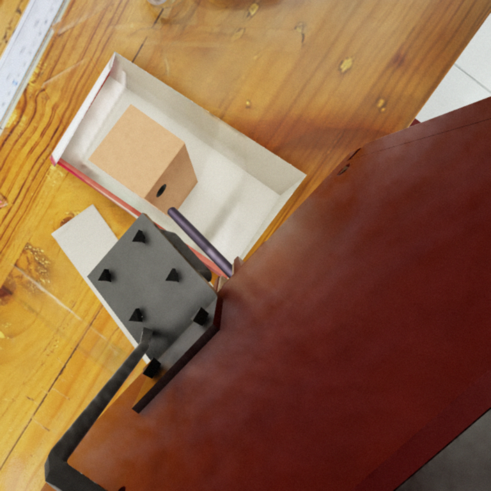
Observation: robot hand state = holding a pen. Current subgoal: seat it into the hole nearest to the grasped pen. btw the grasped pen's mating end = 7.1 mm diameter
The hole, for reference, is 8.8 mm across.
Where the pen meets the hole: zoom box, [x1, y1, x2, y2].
[110, 160, 210, 260]
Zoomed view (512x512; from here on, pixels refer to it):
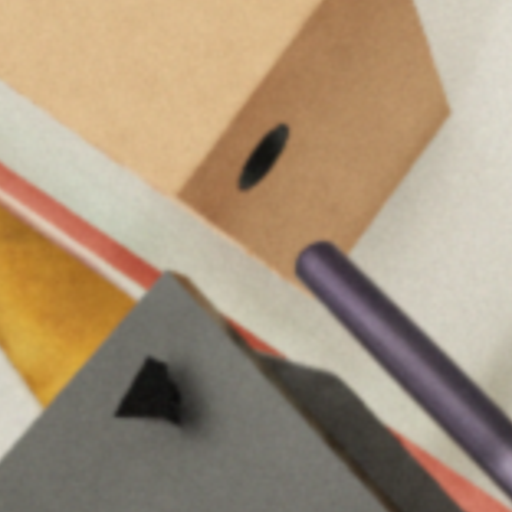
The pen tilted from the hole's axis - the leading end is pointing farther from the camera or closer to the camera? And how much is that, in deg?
farther, 14°
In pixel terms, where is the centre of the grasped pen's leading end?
(310, 255)
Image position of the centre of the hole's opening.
(263, 157)
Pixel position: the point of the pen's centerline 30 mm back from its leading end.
(467, 415)
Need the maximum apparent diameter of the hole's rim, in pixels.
70 px
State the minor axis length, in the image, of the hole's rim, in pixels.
22 px
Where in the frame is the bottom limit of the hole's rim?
(243, 186)
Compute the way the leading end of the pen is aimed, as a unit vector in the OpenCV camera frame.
[-0.70, -0.69, 0.21]
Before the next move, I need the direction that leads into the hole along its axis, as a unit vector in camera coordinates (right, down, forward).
[-0.82, -0.57, -0.04]
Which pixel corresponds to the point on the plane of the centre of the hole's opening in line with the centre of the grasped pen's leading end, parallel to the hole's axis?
(232, 201)
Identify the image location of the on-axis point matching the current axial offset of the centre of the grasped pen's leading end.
(341, 211)
